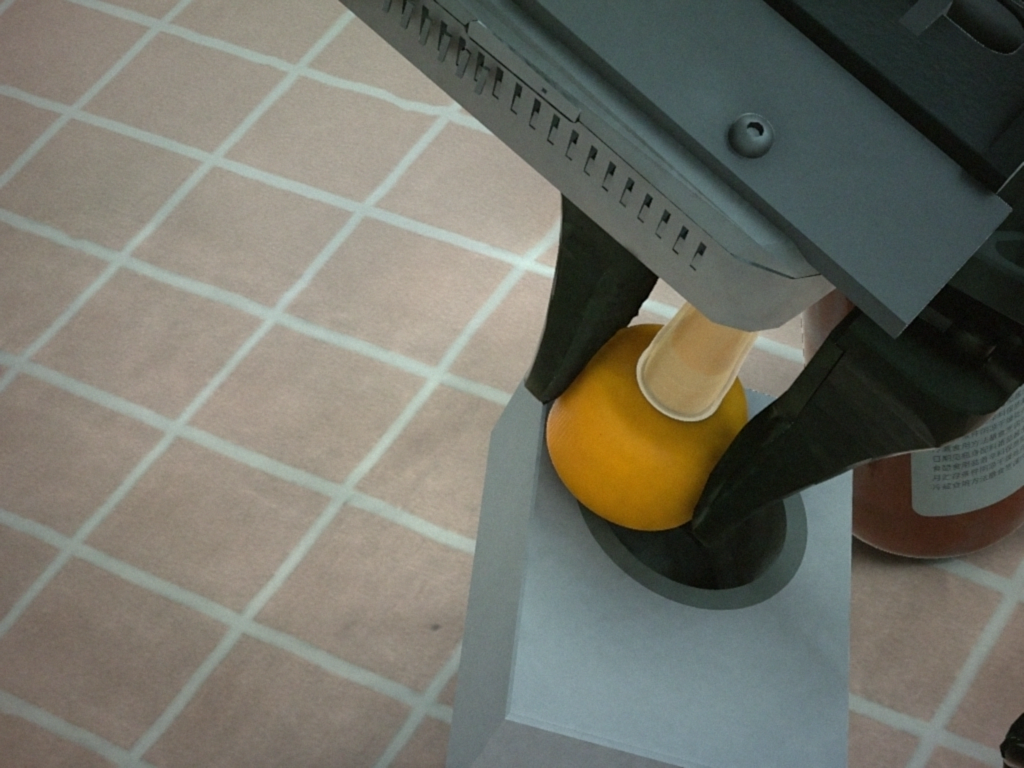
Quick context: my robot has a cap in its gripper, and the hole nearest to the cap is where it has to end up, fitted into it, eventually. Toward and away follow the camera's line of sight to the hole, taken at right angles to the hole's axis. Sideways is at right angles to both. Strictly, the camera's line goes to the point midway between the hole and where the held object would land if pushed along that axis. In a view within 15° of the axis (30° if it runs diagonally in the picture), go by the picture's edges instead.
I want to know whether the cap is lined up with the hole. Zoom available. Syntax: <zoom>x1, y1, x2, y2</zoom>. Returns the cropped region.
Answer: <zoom>300, 168, 900, 768</zoom>
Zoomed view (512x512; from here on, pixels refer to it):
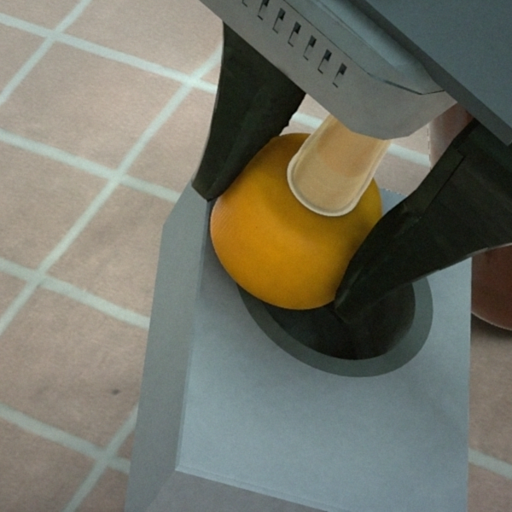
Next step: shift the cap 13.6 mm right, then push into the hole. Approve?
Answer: Yes. It's already straight, so go ahead.
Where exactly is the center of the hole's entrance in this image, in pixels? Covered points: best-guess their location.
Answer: (334, 283)
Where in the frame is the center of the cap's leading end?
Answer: (281, 243)
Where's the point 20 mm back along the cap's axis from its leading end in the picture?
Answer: (320, 190)
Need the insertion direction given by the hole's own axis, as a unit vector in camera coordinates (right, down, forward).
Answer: [-0.33, 0.57, 0.76]
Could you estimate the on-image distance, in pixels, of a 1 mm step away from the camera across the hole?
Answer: 3.6
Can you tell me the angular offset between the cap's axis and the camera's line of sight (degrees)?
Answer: 41
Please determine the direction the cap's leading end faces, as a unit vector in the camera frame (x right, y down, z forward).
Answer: [-0.35, 0.55, 0.76]
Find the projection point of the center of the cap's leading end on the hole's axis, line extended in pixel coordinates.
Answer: (336, 280)
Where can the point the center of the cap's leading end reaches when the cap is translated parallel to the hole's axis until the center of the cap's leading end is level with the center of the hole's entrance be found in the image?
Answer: (280, 245)
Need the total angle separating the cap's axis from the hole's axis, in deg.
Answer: 1
